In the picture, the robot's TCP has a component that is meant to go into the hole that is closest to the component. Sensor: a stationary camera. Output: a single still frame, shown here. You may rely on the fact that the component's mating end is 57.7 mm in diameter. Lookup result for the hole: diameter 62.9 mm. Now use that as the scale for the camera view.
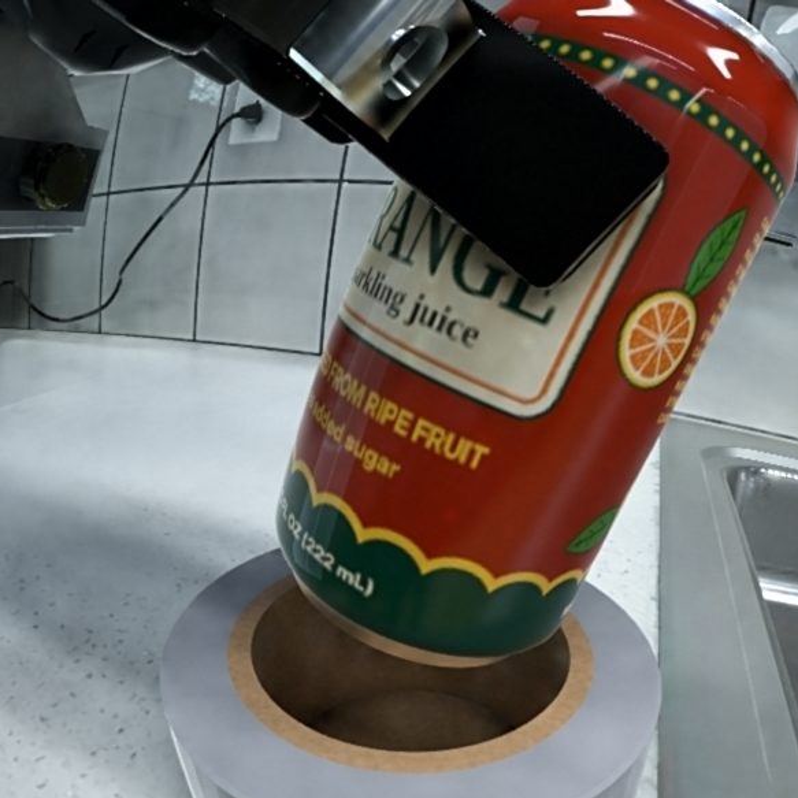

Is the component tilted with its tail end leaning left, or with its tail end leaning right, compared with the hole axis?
Right

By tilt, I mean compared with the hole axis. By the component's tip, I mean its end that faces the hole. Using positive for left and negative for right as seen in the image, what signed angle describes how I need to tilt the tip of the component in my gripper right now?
-16°

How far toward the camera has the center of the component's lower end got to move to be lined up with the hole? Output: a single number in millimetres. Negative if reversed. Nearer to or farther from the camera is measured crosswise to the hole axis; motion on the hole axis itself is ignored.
+3

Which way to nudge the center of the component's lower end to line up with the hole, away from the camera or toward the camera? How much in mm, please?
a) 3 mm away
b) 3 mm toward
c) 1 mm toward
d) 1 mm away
b

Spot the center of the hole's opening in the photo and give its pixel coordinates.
(410, 637)

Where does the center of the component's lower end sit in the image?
(412, 584)

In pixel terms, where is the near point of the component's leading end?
(410, 664)

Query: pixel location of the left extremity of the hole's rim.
(254, 629)

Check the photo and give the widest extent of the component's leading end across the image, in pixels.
254

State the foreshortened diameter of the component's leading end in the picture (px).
131

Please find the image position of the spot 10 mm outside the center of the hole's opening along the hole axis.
(411, 592)

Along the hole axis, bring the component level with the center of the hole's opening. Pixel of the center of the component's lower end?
(411, 628)

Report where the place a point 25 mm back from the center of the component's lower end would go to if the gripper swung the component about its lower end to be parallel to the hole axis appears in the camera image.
(418, 459)
